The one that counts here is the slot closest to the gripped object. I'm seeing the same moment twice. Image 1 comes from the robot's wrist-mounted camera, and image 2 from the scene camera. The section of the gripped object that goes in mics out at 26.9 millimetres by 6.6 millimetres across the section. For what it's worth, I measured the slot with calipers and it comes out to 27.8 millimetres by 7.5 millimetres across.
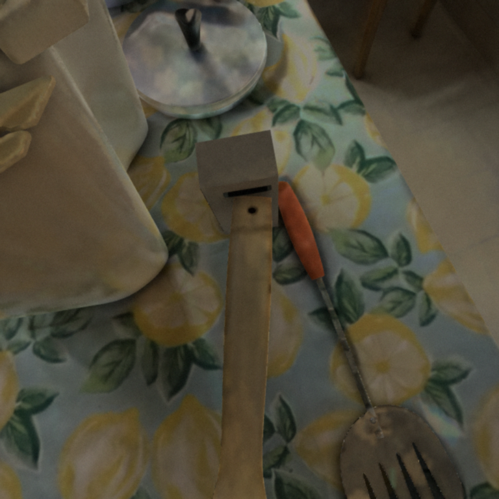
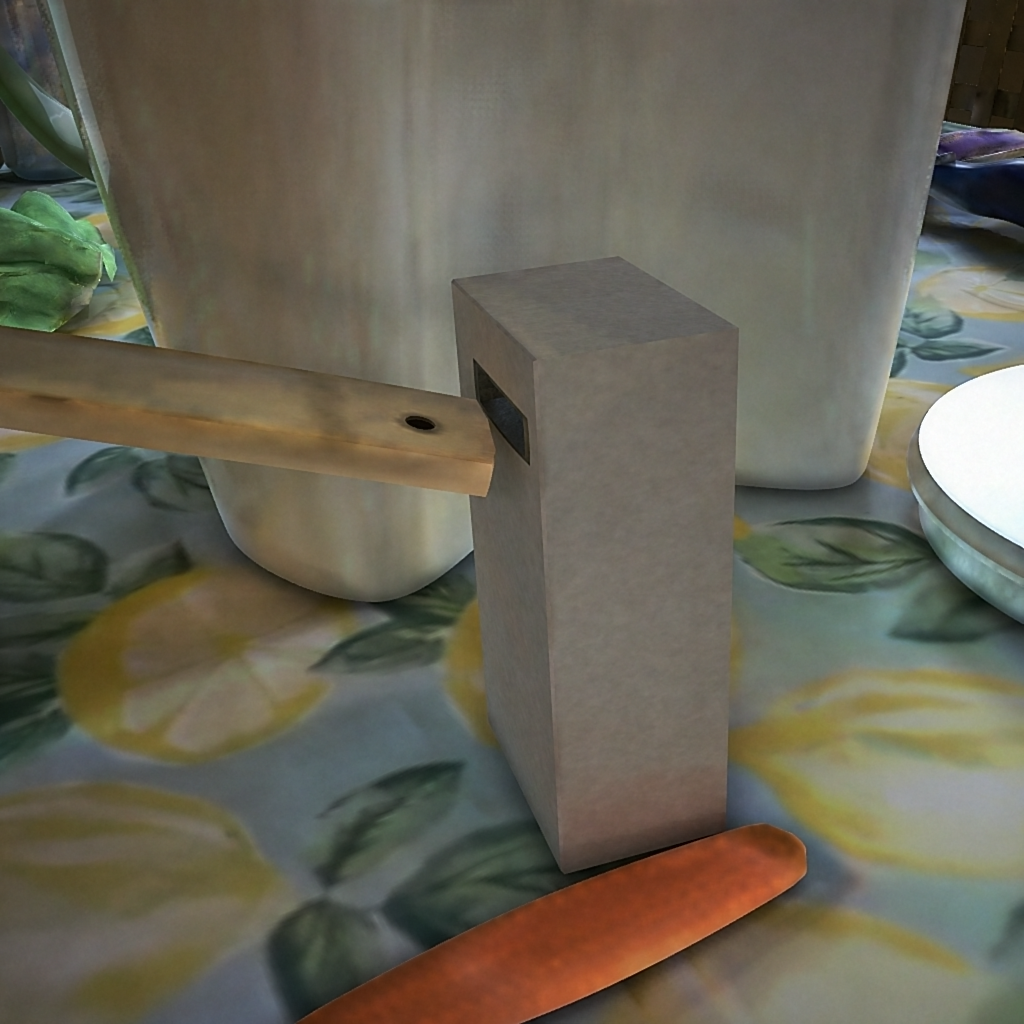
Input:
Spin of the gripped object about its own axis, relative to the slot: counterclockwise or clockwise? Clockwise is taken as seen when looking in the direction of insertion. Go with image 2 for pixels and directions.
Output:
clockwise

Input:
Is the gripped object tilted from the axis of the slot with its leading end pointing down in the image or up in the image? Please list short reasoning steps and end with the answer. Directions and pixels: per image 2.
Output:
Leading end at (490, 448)
50 mm back along its center line: (189, 402)
If it were straight, that would be at (191, 500)
The difference has a component of 97.9 px up in the image
At about 6.25 px/mm, that's 97.9 / 6.25 = 15.7 mm
Its rear end leans asin(15.7 / 50) = 18° that way, so its leading end points down in the image
=> down

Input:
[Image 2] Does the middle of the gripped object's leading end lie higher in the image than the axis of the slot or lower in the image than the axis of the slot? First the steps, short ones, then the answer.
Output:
Leading end at (490, 448), slot at (500, 410)
Gap along the axis ≈ 2.8 mm
Pushed straight in, it lands at (506, 445)
Its miss has a component of 35.6 px down in the image
Scale that way ≈ 5.86 px/mm
Offset = 35.6 / 5.86 = 6.1 mm
=> lower

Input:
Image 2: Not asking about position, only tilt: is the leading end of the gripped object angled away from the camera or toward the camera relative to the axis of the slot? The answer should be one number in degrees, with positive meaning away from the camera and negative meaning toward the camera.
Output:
-1
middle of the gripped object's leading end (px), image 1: (252, 198)
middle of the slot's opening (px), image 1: (247, 191)
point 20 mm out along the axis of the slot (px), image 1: (251, 219)
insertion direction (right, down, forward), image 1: [-0.14, -0.96, 0.26]
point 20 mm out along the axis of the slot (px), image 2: (385, 429)
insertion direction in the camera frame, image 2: [0.95, -0.18, 0.24]
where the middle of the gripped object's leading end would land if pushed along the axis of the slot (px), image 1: (251, 194)

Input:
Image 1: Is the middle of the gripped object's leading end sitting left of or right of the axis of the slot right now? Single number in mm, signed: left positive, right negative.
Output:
-2.5

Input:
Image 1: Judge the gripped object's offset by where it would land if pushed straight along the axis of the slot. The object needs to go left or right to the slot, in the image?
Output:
Left
